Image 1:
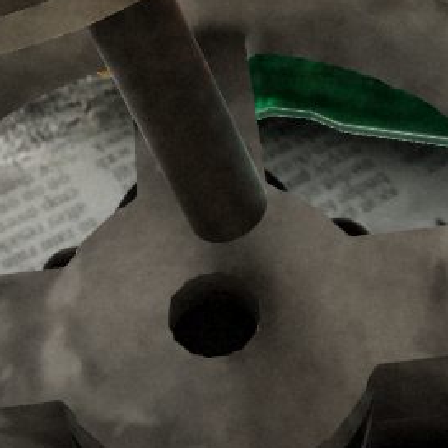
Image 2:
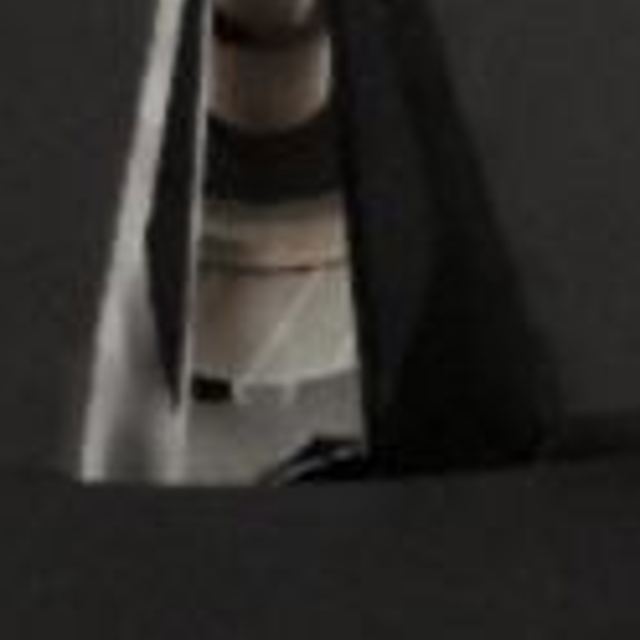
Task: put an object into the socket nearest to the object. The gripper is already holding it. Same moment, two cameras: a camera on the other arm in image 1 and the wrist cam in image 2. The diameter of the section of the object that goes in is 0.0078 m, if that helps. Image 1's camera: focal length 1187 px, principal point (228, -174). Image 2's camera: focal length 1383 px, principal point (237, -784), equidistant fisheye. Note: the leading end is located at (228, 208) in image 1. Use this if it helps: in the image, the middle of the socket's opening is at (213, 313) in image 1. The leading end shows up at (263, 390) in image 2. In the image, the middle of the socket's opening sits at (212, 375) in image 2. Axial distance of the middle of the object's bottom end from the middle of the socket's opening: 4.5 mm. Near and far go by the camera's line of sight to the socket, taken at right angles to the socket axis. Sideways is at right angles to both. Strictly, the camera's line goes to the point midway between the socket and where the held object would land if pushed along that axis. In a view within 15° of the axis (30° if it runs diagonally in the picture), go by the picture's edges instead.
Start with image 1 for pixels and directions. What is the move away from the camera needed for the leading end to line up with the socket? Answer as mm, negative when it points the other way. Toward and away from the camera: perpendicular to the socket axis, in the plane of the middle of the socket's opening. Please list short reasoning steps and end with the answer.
Image 1: leading end at (228, 208), socket at (213, 313)
Image 2: leading end at (263, 390), socket at (212, 375)
Let g be the gap along the axis, d the offset away from image 1's camera, and s the offset to the right in image 1
s ≈ 2.0 mm
In image 1 it looks 9.0 mm out along the axis: 0.53 g + 0.85 d - 0.01 s = 9.0
In image 2 it looks -5.4 mm out along the axis: 0.3 g - 0.7 d - 0.65 s = -5.4
Solving: g = 4.5 mm, d = 7.8 mm
Answer: -7.8
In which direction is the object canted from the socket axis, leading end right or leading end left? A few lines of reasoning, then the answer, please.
Leading end at (228, 208)
20 mm back along its center line: (152, 55)
If it were straight, that would be at (219, 60)
The difference has a component of 66.5 px left
At about 11.8 px/mm, that's 66.5 / 11.8 = 5.6 mm
Its back end leans asin(5.6 / 20) = 16° that way, so its leading end points right
Answer: Right
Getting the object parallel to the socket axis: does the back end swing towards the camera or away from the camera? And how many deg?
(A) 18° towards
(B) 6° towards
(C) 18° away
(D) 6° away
B
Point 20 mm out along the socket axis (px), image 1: (202, 172)
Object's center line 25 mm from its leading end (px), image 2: (264, 295)
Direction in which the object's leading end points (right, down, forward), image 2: [0.01, 0.98, 0.21]
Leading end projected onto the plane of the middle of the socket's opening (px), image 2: (268, 397)
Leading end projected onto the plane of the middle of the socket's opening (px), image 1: (229, 237)
